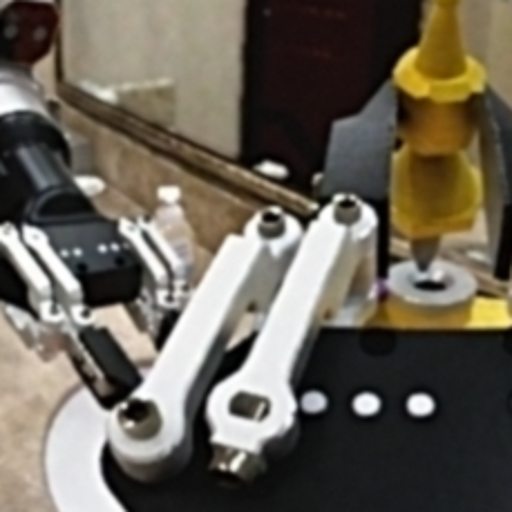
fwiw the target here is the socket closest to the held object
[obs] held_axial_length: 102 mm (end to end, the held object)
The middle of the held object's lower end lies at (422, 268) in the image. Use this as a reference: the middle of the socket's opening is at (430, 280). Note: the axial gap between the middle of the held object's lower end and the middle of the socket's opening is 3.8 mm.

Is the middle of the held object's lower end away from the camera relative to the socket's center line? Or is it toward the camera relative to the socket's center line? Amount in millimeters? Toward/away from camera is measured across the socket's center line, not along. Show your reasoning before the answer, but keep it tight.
Lower end at (422, 268), socket at (430, 280)
Gap along the axis ≈ 3.8 mm
Pushed straight in, it lands at (421, 279)
Its miss has a component of 0.2 px away from the camera
Scale that way ≈ 1.42 px/mm
Offset = 0.2 / 1.42 = 0.1 mm
=> away, 0.1 mm
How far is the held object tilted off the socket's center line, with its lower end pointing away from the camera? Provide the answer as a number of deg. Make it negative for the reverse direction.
24
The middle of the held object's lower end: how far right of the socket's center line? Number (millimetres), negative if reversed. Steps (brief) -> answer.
Lower end at (422, 268), socket at (430, 280)
Gap along the axis ≈ 3.8 mm
Pushed straight in, it lands at (421, 279)
Its miss has a component of 8.9 px left
Scale that way ≈ 3.09 px/mm
Offset = 8.9 / 3.09 = 2.9 mm
=> -2.9
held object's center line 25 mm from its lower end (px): (427, 216)
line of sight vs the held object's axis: 39 degrees
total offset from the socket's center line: 2.9 mm
